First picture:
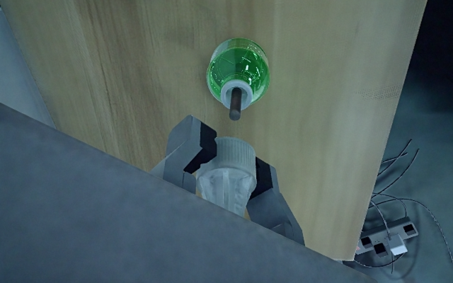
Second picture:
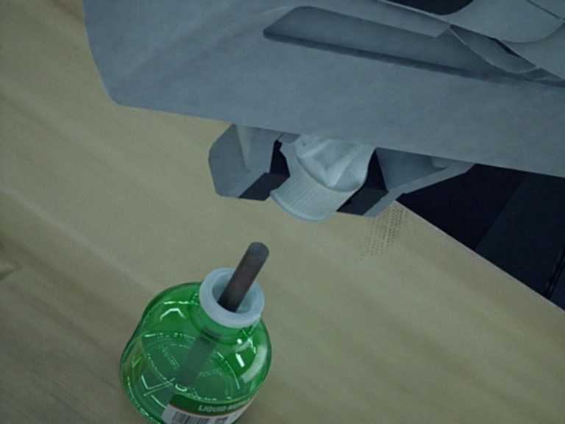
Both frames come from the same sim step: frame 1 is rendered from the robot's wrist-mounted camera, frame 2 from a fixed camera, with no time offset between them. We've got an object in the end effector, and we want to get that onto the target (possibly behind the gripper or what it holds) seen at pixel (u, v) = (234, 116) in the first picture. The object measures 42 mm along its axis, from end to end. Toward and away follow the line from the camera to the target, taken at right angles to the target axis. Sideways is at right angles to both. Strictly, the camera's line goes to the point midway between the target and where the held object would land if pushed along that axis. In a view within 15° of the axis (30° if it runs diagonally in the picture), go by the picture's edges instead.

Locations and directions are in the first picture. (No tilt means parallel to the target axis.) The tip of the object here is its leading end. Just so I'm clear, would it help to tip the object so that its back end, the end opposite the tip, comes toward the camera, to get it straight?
Yes
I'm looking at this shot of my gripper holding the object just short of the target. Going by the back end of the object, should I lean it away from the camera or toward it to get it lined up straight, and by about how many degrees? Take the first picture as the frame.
Toward the camera, 12°
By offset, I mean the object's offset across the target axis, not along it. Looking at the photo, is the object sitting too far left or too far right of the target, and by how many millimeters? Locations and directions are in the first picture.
Too far left, 2.6 mm
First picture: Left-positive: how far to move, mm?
-2.6 mm
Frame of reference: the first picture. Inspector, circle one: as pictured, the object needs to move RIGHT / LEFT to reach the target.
Right
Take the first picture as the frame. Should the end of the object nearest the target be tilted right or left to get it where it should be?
right
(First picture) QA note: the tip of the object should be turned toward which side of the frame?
Right
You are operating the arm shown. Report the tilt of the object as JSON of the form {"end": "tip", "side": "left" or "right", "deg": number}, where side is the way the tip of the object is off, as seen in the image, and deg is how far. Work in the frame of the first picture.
{"end": "tip", "side": "left", "deg": 5}
